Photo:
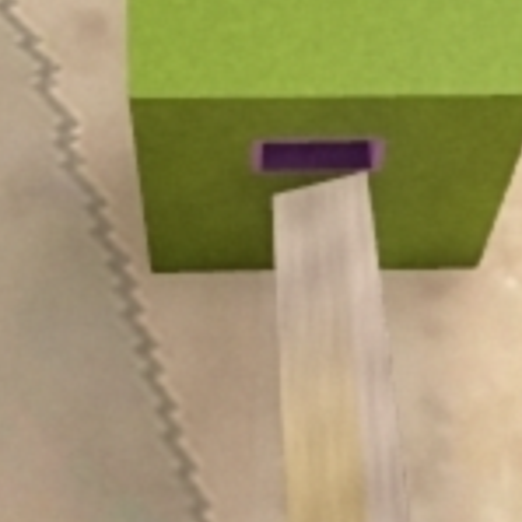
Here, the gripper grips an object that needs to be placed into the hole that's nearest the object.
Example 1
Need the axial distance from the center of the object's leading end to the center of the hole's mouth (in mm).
11.3
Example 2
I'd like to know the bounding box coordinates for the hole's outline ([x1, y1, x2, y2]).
[260, 141, 376, 170]
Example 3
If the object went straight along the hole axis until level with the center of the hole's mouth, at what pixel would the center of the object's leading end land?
(317, 147)
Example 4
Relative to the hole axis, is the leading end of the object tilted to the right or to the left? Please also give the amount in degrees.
1 deg left
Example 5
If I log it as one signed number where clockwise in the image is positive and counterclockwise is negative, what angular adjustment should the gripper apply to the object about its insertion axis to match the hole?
16°
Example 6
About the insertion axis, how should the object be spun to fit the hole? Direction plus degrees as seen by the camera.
CW 16°
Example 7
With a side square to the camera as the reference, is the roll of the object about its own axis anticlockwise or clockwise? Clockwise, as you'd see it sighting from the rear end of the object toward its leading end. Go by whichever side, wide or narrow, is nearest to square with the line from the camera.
Anticlockwise
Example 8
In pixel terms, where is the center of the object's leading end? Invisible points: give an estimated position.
(320, 191)
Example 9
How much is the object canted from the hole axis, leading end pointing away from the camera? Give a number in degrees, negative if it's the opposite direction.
+10
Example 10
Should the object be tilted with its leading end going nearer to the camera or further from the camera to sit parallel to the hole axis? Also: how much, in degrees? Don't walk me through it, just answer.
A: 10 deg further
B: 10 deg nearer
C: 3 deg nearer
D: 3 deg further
B
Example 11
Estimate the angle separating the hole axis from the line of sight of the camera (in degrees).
50
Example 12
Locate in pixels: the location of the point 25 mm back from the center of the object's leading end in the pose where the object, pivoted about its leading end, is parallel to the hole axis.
(326, 292)
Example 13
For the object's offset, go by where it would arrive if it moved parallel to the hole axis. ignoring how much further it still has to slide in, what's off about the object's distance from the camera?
it's too close
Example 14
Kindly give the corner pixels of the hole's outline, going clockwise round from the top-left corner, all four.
(261, 142), (376, 141), (371, 169), (260, 170)
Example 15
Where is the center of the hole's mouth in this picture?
(317, 156)
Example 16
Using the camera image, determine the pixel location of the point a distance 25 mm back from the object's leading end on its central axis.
(327, 278)
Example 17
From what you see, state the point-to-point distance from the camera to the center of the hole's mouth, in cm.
25.6 cm
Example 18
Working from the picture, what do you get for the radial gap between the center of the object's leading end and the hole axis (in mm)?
2.6
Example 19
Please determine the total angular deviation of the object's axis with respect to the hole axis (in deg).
10
